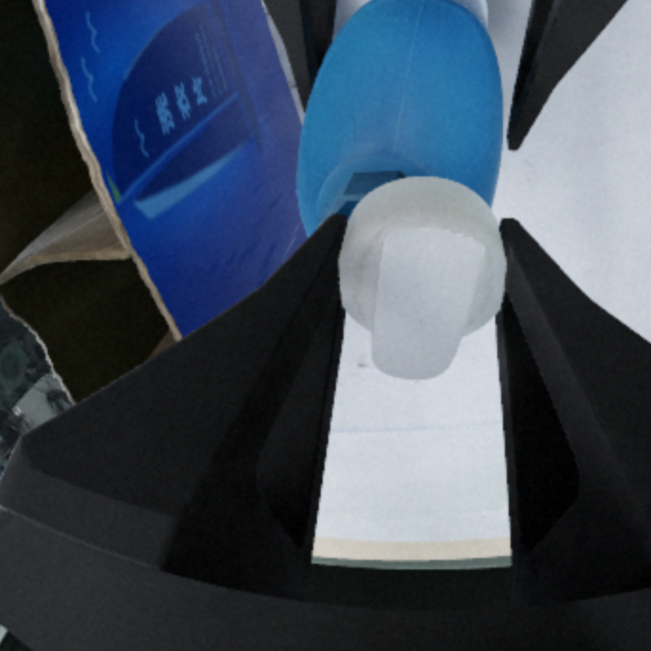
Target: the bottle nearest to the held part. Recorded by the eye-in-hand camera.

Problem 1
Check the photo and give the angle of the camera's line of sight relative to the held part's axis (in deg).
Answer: 37
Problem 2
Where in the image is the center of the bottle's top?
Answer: [376, 244]
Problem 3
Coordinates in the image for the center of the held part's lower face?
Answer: [422, 241]
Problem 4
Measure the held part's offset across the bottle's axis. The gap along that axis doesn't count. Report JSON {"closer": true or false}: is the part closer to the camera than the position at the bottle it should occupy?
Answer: {"closer": true}
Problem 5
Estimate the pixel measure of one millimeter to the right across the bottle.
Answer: 4.7
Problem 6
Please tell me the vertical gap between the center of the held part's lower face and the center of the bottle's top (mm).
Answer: 2.4
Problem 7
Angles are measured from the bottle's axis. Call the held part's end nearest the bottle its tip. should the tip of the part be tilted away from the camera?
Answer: yes
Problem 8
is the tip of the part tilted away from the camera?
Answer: no
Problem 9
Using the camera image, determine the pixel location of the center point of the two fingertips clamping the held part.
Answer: [422, 240]
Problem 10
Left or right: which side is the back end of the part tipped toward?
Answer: Right
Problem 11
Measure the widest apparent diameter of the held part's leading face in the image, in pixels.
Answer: 154
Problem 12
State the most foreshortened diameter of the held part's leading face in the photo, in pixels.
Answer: 122
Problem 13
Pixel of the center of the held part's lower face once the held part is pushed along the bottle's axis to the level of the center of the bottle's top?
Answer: [423, 235]
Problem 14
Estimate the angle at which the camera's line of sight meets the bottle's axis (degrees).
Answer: 34
